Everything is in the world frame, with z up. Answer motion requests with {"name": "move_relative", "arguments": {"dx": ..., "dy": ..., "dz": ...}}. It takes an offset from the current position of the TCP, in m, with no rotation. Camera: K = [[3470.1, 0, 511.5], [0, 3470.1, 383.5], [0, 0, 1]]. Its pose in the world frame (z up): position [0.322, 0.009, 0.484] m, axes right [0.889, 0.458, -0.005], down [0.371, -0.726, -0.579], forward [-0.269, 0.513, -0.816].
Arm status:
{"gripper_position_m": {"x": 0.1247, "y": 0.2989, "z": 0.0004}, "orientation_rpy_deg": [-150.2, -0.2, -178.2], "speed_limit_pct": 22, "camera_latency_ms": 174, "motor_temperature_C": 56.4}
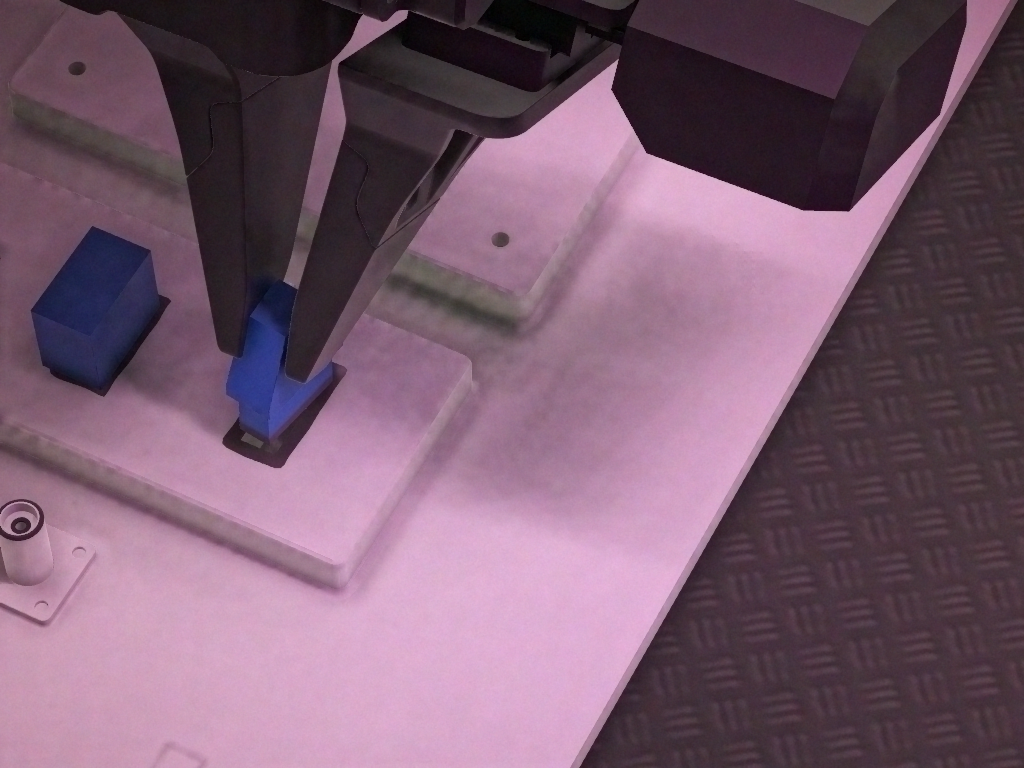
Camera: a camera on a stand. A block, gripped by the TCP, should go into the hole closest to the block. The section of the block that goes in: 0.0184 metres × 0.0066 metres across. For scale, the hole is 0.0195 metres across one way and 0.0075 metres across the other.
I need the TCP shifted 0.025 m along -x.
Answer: {"name": "move_relative", "arguments": {"dx": -0.0250, "dy": 0.0000, "dz": 0.0000}}
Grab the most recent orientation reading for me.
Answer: [-150.2, -0.2, -178.2]
